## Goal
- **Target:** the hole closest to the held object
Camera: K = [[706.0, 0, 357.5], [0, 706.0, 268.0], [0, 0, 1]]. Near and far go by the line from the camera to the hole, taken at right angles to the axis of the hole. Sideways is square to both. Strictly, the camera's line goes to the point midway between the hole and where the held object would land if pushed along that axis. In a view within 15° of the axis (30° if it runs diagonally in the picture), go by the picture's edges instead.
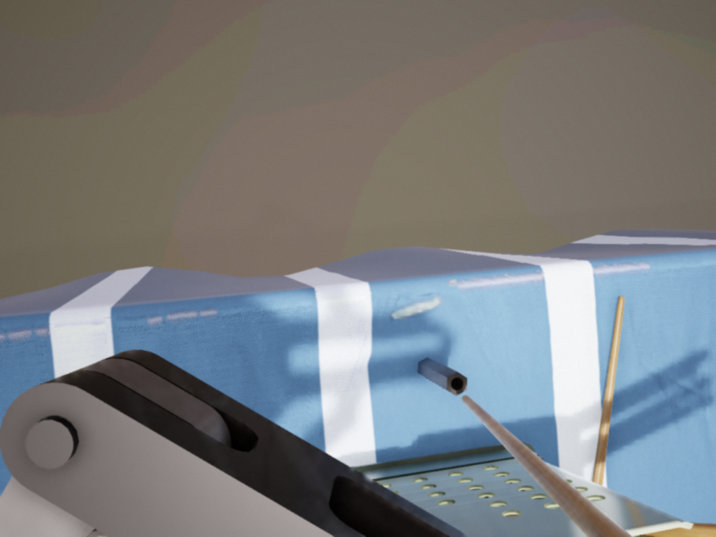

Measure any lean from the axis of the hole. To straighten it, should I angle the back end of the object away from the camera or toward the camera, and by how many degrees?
Away from the camera, 5 degrees
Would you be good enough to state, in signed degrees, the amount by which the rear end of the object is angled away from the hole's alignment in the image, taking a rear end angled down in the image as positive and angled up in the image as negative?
+4°
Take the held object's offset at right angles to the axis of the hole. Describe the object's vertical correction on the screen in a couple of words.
Move it up
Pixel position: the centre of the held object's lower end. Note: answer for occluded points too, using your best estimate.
[464, 398]
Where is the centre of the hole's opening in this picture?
[457, 383]
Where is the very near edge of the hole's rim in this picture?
[451, 380]
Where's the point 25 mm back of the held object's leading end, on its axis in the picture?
[476, 409]
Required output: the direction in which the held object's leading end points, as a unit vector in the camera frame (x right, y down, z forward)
[-0.06, -0.02, 1.00]
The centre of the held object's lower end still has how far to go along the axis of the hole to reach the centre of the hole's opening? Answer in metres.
0.0131 m
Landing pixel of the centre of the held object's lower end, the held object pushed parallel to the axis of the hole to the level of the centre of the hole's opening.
[455, 393]
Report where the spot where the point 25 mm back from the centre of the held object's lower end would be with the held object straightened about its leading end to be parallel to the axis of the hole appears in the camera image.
[483, 408]
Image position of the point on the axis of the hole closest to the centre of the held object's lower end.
[465, 388]
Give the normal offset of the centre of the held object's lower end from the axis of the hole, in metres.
0.0045
